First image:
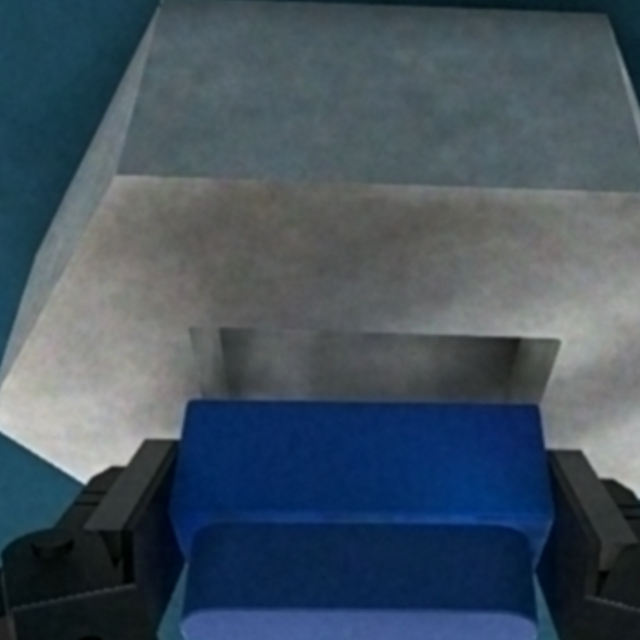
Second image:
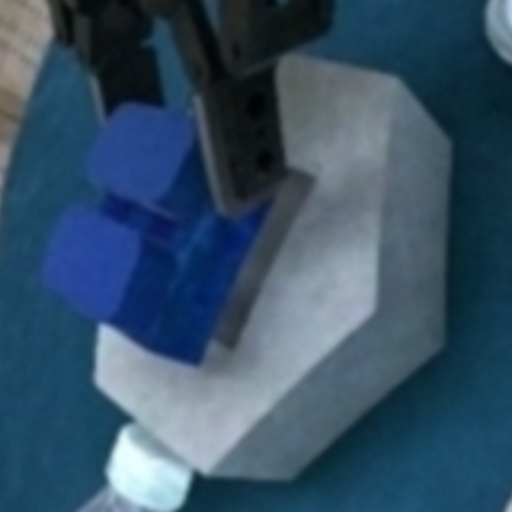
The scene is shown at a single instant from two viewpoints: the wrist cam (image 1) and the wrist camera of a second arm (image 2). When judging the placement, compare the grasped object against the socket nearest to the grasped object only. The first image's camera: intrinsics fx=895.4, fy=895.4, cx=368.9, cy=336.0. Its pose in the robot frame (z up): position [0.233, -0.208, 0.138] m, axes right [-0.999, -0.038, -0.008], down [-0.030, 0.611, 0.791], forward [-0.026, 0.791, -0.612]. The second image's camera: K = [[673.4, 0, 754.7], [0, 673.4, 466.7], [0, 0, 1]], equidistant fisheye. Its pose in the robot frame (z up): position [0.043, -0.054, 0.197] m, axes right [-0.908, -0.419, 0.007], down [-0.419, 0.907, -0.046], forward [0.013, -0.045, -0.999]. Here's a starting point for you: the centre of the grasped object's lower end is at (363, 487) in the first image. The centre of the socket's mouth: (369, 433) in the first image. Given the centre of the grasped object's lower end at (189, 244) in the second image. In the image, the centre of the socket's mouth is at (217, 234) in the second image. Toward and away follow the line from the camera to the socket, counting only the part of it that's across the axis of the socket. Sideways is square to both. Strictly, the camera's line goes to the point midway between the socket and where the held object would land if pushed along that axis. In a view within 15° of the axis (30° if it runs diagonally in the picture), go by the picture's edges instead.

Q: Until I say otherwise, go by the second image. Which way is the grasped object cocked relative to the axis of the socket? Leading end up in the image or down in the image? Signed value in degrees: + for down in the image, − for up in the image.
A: 1

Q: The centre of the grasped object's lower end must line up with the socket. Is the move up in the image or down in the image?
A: Up

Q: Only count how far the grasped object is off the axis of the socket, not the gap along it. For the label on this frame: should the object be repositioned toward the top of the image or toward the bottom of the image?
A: Top

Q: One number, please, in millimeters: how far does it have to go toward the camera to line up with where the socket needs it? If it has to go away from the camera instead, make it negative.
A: +1 mm

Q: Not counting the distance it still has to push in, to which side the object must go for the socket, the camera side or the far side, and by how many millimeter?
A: To the camera side, 1 mm.

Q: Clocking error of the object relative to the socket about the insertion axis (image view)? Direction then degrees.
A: CCW 2 deg

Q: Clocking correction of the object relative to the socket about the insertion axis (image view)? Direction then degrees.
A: CW 2 deg

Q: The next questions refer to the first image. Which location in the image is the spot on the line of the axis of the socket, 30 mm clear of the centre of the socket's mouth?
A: (367, 578)

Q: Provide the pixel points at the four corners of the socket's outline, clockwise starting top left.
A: (187, 326), (563, 337), (503, 512), (223, 505)

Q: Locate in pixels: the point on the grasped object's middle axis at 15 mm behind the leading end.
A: (362, 558)

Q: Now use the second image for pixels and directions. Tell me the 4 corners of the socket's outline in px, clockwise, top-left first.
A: (216, 127), (326, 163), (228, 364), (132, 300)

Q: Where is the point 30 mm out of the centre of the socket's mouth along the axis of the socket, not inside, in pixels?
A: (154, 202)

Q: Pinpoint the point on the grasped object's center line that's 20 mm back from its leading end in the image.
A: (147, 222)

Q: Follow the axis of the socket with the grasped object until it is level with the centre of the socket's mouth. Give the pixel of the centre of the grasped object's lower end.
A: (207, 252)

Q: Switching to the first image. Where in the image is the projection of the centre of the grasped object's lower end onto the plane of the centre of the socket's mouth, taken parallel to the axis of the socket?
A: (364, 449)
